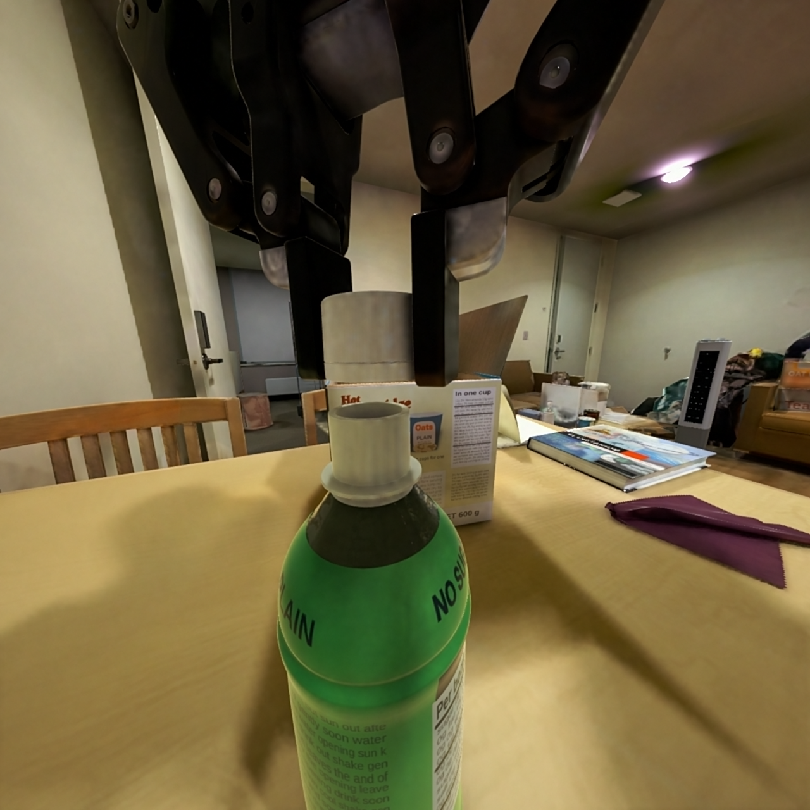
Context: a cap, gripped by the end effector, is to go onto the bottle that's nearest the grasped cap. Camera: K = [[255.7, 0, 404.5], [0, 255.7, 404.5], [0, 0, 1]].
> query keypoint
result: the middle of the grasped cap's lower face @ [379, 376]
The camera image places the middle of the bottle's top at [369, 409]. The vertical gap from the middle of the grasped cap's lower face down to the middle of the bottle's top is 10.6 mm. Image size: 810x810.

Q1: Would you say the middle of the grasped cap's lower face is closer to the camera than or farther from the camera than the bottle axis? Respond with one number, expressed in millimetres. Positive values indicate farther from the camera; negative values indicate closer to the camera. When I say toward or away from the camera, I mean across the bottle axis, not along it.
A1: -3
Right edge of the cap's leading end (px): [430, 374]
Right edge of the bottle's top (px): [409, 407]
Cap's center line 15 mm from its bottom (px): [377, 323]
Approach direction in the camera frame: [0.02, 0.98, 0.21]
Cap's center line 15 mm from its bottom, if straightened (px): [377, 323]
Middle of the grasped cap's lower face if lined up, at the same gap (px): [367, 375]
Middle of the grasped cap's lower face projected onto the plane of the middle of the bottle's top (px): [381, 410]
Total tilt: 0 degrees
